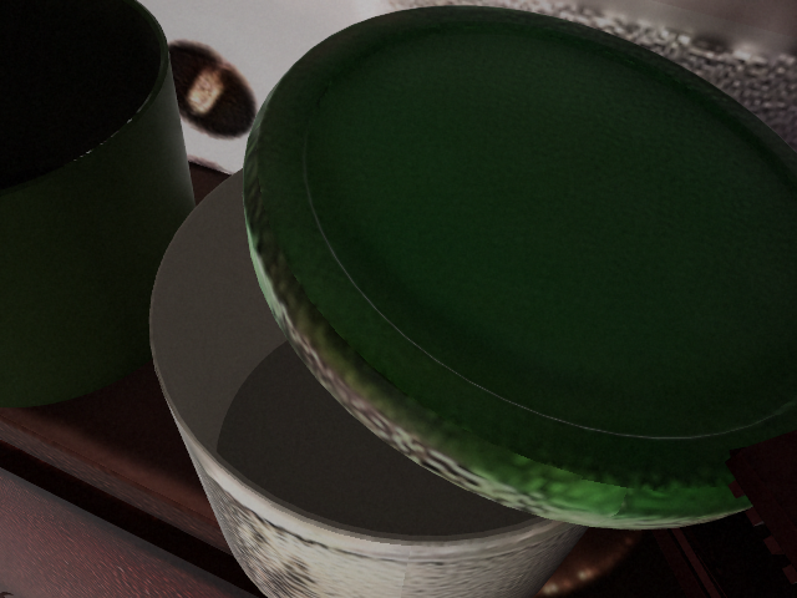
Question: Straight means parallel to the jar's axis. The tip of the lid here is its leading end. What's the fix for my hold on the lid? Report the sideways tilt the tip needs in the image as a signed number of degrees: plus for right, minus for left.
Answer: 9°
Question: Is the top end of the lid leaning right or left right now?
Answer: Right
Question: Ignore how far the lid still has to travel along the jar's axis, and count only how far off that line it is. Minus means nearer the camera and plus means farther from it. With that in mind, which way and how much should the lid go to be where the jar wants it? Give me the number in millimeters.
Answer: -5.9 mm
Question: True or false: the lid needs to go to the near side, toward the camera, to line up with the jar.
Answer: True
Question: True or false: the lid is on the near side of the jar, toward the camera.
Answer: False
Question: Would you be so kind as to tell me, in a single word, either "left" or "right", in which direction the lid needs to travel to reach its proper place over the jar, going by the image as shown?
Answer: left
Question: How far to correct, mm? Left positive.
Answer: 24.6 mm
